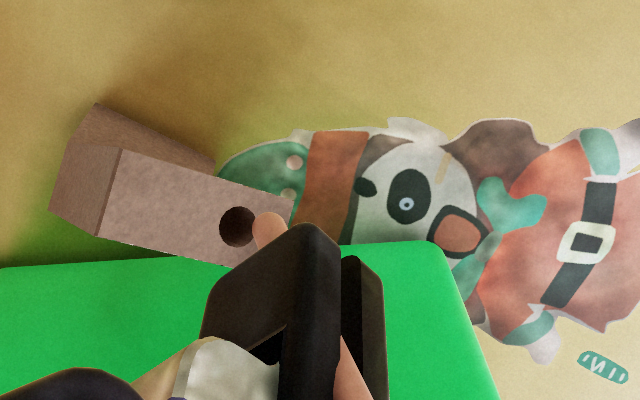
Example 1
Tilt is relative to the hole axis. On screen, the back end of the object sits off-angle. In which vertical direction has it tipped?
Down

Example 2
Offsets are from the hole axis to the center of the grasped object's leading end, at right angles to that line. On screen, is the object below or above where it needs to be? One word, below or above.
above

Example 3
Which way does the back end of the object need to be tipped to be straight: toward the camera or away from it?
The back end needs to be tipped away from the camera.

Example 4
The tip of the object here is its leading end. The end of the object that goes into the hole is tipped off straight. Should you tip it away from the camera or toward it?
toward
